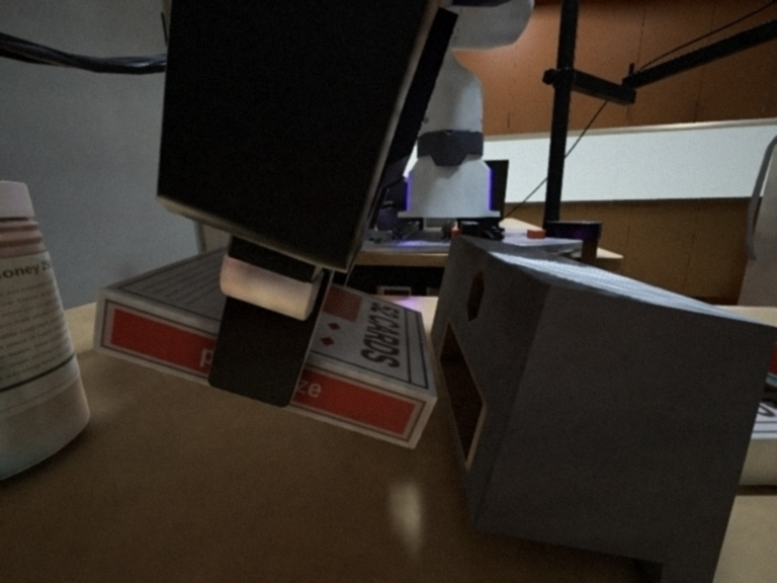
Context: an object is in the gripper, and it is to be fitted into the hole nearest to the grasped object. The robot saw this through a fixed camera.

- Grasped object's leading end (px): (419, 365)
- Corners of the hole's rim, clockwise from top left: (448, 320), (483, 403), (466, 464), (439, 358)
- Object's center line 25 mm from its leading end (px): (353, 343)
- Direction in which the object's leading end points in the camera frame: [0.94, 0.32, 0.07]
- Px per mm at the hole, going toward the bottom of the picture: 2.9
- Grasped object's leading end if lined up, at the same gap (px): (419, 368)
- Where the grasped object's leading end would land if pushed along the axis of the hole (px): (454, 372)
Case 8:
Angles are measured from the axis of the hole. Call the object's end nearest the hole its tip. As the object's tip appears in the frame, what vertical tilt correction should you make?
Tip tilted up
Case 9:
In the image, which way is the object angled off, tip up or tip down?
Tip down
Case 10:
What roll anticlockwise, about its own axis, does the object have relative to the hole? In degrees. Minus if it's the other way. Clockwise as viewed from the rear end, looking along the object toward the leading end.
-3
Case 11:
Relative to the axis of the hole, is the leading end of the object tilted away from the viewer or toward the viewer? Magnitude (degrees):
5° away
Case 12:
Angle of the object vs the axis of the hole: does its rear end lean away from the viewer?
No
